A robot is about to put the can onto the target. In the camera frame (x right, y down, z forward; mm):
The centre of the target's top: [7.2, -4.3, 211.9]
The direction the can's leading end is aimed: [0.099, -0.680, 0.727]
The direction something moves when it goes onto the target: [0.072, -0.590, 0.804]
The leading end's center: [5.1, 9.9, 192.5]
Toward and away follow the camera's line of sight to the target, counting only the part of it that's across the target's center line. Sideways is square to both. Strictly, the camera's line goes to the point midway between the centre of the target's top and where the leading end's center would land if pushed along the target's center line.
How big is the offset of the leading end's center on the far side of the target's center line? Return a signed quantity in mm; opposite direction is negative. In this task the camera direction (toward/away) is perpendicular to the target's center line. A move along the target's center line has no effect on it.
-0.1
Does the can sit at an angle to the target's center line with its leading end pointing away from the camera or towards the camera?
towards
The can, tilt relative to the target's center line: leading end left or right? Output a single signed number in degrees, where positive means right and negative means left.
+1.3
